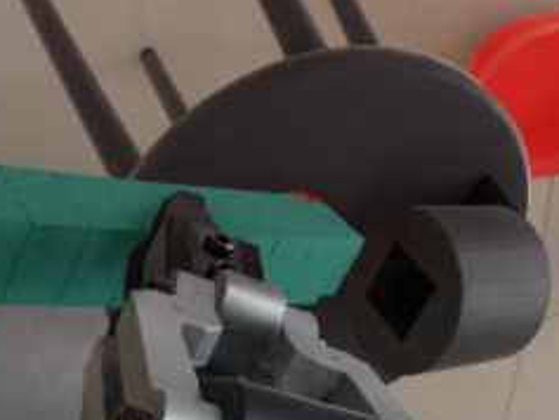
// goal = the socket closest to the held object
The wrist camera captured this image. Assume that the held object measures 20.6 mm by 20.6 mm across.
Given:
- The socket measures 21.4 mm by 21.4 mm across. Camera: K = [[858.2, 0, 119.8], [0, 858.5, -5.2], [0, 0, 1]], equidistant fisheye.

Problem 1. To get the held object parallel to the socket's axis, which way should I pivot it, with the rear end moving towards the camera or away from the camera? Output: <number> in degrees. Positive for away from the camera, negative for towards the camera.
9.2
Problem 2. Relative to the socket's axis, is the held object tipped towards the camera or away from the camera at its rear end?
Towards
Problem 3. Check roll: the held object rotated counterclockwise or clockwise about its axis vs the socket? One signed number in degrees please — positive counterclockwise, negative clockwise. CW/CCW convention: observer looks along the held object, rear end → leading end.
2.8
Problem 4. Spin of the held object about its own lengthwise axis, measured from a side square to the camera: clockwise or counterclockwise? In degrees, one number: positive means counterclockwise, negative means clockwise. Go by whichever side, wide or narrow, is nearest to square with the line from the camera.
-34.7
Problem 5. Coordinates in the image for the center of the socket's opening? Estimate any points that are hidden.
(398, 291)
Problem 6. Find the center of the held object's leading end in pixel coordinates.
(329, 248)
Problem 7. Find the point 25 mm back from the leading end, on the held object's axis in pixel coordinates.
(262, 247)
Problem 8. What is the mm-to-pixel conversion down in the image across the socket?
3.4
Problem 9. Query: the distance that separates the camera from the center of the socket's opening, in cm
25.5 cm
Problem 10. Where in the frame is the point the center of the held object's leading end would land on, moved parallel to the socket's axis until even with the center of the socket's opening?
(398, 246)
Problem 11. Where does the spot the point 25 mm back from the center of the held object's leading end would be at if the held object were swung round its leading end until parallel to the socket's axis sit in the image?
(252, 249)
